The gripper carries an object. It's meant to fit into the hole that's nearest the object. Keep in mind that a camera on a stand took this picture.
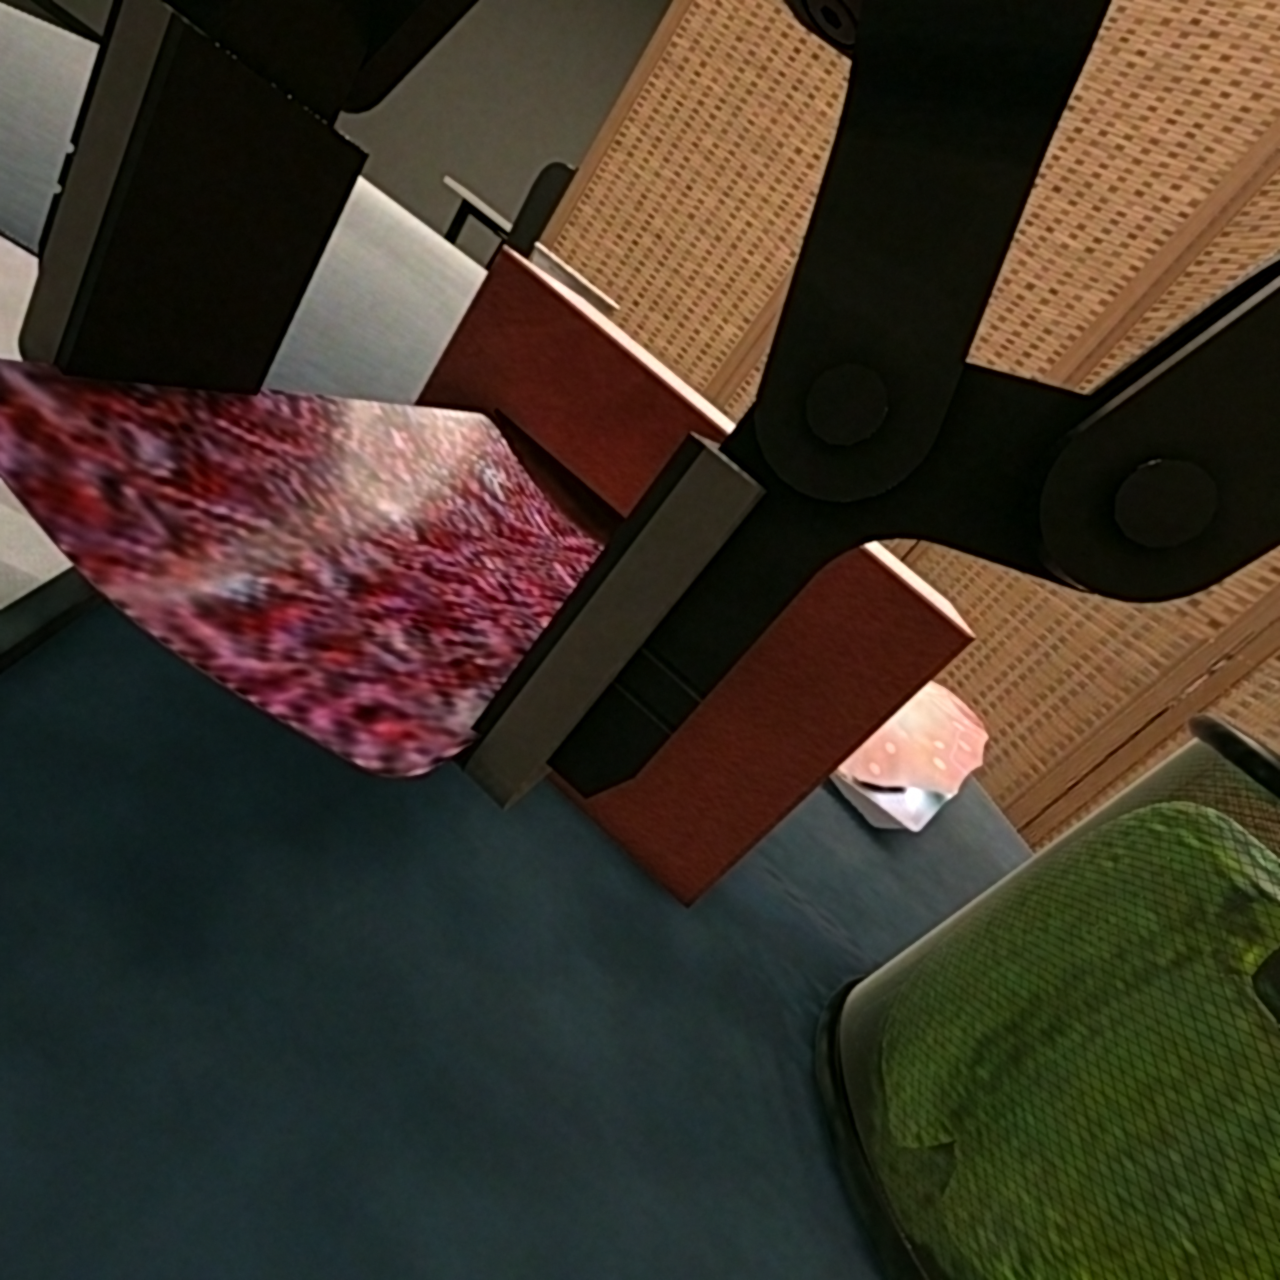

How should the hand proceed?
It's lined up and straight, so guide it straight in.
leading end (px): (580, 516)
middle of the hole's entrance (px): (588, 514)
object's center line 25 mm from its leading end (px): (519, 525)
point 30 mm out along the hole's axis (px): (519, 520)
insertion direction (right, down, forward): [0.31, -0.21, 0.93]
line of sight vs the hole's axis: 22°
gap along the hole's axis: 4 mm
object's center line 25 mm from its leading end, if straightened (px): (521, 522)
